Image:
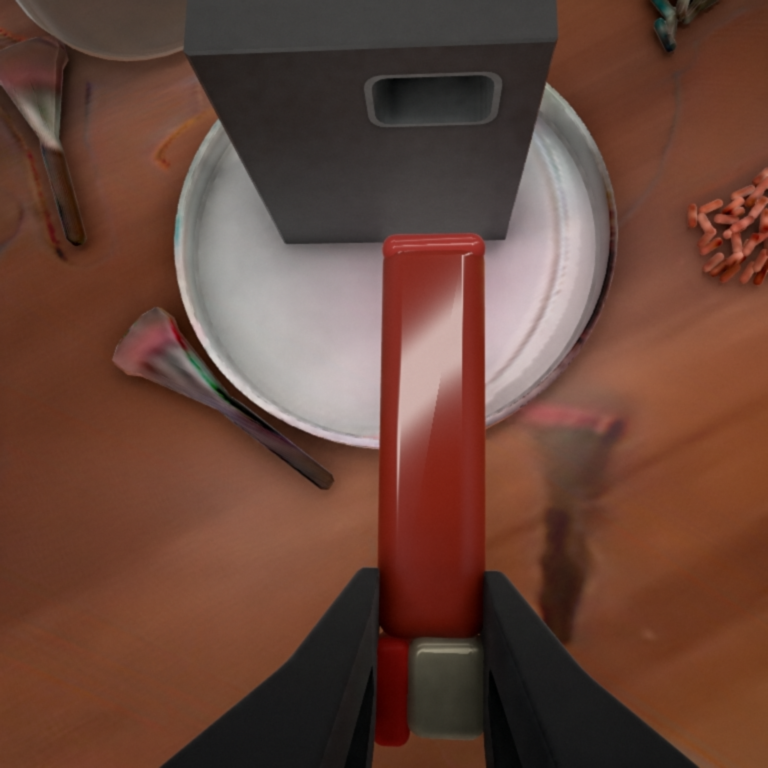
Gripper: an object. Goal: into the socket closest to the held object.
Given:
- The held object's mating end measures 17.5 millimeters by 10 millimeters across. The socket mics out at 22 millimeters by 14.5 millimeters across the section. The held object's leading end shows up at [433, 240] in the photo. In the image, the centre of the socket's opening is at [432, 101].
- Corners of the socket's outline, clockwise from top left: [369, 78], [496, 74], [489, 121], [376, 124]
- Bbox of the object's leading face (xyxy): [382, 229, 484, 250]
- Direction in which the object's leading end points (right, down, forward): [0.02, -0.99, 0.14]
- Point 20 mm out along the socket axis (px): [433, 201]
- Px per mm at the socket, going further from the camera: 3.2
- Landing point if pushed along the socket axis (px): [432, 93]
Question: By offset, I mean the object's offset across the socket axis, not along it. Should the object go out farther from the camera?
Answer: Yes
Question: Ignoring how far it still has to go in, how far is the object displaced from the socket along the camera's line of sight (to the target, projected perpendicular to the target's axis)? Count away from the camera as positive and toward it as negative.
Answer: -2.4 mm
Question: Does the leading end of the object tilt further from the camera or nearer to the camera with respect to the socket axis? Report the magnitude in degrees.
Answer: 3.1 degrees nearer
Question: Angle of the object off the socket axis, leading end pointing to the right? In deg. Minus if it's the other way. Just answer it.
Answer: 0.7
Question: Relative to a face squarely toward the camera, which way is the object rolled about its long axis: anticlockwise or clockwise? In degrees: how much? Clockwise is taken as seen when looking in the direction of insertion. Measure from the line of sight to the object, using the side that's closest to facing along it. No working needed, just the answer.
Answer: 1.2 degrees anticlockwise
